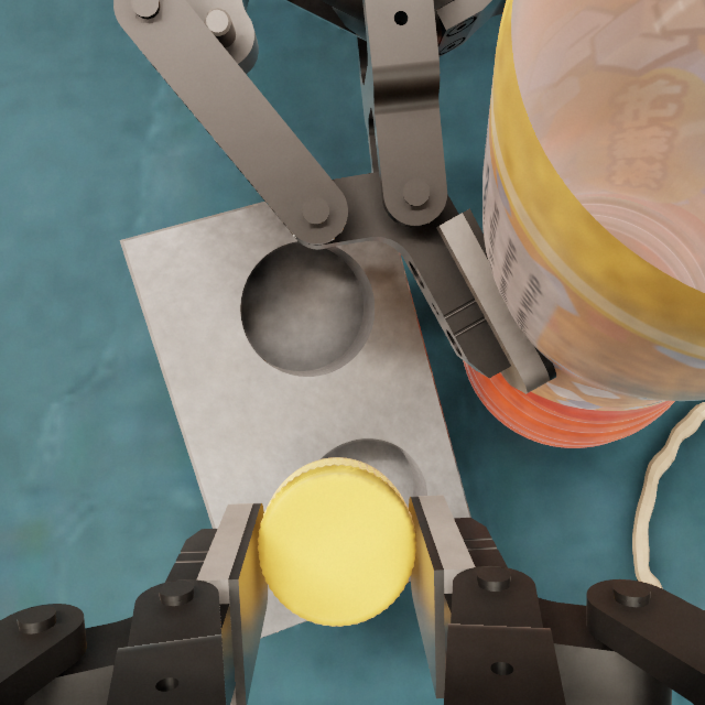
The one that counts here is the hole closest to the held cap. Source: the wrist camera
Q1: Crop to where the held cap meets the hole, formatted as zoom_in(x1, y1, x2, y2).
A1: zoom_in(60, 300, 440, 680)
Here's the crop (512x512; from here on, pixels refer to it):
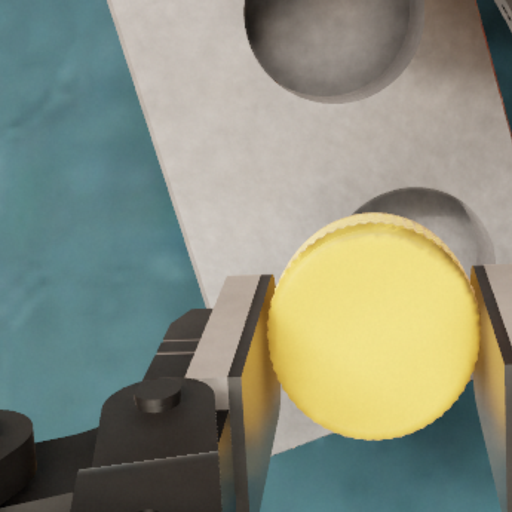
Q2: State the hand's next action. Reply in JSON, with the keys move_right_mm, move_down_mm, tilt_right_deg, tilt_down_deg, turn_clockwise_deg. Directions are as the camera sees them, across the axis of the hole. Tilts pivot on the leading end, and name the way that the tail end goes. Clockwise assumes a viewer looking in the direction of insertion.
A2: {"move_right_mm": 13.5, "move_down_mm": 3.7, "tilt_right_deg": 11, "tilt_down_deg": 10, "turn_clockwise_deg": 0}
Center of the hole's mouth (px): [411, 274]
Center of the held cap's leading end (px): [374, 310]
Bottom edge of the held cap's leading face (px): [374, 410]
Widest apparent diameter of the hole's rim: 178 px
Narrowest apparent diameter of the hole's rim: 165 px
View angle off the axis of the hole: 21°
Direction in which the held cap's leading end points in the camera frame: [-0.02, 0.09, 1.00]
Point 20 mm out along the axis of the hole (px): [439, 307]
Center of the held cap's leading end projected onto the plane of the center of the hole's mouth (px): [341, 258]
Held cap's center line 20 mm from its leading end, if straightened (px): [402, 356]
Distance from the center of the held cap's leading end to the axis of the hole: 14.0 mm
